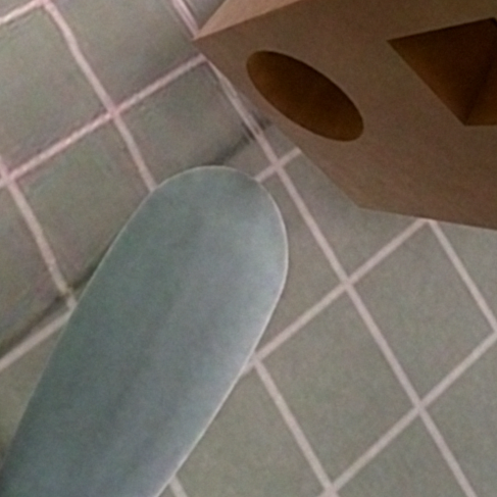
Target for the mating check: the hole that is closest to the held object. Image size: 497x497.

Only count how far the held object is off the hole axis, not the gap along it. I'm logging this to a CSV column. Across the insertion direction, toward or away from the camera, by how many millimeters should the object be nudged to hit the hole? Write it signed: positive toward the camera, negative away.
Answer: -7
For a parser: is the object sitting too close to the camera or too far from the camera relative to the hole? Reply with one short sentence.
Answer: It is too close to the camera.
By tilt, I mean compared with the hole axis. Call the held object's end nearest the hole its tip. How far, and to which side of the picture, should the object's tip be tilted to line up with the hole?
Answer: 3° to the right
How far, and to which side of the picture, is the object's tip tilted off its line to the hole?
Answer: 3° to the left
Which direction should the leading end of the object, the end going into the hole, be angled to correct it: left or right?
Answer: right
